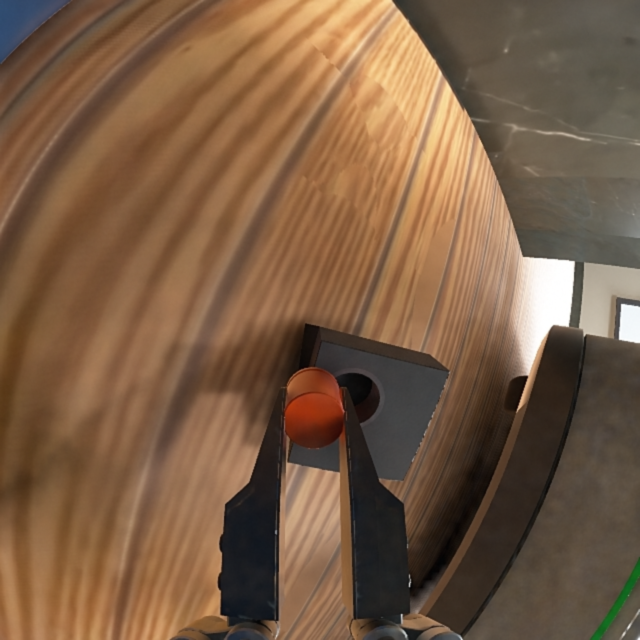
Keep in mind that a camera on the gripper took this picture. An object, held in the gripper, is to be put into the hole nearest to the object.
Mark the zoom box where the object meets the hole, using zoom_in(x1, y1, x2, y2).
zoom_in(170, 290, 410, 530)
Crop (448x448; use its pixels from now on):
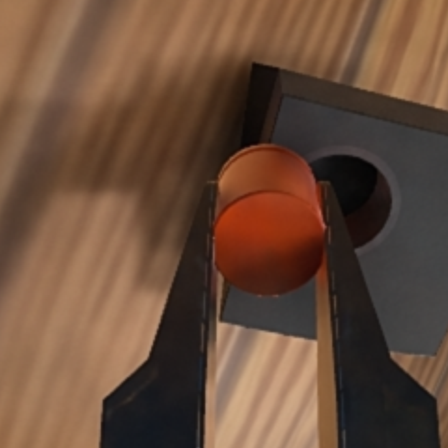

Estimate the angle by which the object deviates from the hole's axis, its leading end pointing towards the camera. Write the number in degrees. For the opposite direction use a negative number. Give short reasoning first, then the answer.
Leading end at (266, 191)
20 mm back along its center line: (268, 235)
If it were straight, that would be at (266, 246)
The difference has a component of 10.5 px nearer to the camera
At about 6.08 px/mm, that's 10.5 / 6.08 = 1.7 mm
Its back end leans asin(1.7 / 20) = 5° that way, so its leading end points further from the camera
Final answer: -5

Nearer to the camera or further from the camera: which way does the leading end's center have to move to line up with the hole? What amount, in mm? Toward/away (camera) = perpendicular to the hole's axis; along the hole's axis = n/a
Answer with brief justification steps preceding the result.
Leading end at (266, 191), hole at (337, 205)
Gap along the axis ≈ 0.8 mm
Pushed straight in, it lands at (266, 189)
Its miss has a component of 26.3 px nearer to the camera
Scale that way ≈ 5.08 px/mm
Offset = 26.3 / 5.08 = 5.2 mm
Final answer: Further, 5.2 mm
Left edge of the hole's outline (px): (283, 214)
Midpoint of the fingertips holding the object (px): (268, 181)
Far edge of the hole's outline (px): (343, 252)
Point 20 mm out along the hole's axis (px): (353, 261)
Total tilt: 5 degrees
